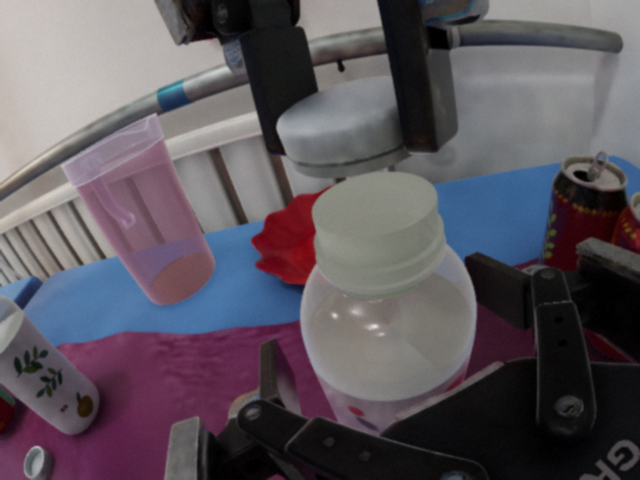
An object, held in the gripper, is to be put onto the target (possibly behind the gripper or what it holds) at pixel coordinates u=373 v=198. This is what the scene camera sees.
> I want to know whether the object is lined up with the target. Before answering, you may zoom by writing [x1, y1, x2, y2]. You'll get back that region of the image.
[250, 40, 490, 280]
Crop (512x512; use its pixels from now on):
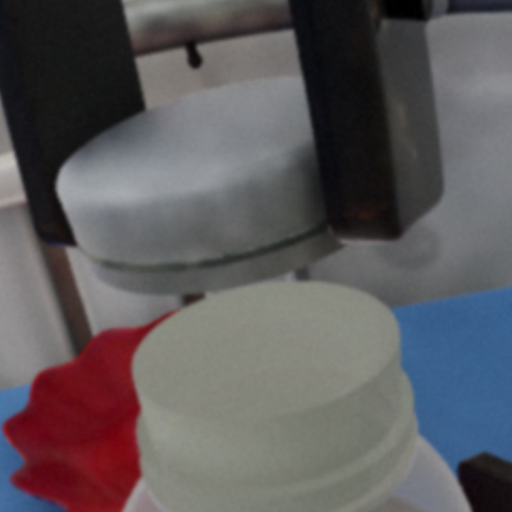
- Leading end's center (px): (234,210)
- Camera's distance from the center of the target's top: 8.8 cm
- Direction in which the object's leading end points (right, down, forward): [0.31, 0.72, 0.62]
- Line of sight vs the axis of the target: 62 deg
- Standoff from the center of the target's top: 16 mm
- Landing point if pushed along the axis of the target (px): (255,319)
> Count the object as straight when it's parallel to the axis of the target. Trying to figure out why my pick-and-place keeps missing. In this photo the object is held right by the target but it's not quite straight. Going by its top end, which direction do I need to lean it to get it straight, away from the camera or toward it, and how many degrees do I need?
Away from the camera, 6°
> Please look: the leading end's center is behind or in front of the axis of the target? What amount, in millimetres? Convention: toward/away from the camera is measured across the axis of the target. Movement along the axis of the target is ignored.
Behind, 6 mm
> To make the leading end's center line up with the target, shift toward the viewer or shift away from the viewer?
Toward
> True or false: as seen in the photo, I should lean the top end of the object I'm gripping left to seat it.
False
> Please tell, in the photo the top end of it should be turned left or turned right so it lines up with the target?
right
